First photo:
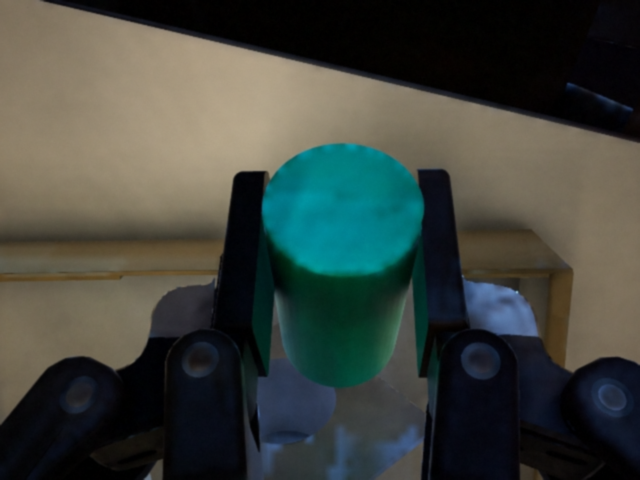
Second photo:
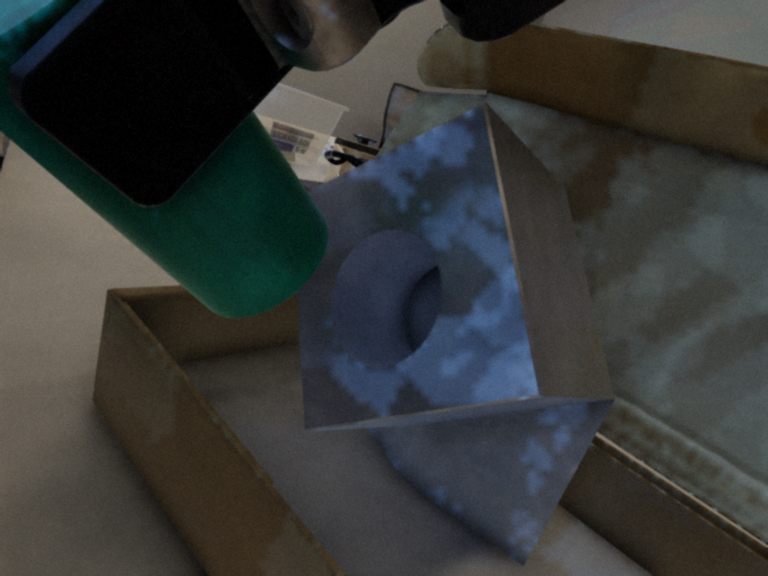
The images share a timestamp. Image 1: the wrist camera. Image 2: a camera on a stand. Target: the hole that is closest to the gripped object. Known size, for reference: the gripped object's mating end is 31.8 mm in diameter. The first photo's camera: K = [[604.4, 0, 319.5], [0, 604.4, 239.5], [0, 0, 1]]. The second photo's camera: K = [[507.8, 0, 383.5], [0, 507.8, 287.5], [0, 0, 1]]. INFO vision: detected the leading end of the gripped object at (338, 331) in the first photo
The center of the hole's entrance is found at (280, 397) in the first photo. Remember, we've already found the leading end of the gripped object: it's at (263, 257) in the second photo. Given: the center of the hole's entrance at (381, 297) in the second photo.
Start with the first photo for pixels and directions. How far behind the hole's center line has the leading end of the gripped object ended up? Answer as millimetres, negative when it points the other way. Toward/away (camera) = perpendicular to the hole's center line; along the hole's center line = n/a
+1.7
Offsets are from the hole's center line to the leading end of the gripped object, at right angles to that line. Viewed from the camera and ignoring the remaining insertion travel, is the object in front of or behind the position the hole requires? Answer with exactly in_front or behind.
behind
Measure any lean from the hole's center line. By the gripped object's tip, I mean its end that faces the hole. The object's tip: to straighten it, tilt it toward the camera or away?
Toward, by 26°.
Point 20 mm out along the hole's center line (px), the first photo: (277, 345)
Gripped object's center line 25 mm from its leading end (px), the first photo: (340, 289)
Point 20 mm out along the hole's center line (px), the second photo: (323, 281)
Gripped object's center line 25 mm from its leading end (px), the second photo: (192, 175)
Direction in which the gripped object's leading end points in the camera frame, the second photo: [0.34, 0.55, 0.76]
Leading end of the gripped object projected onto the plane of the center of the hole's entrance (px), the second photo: (333, 277)
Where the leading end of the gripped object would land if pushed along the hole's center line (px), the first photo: (337, 391)
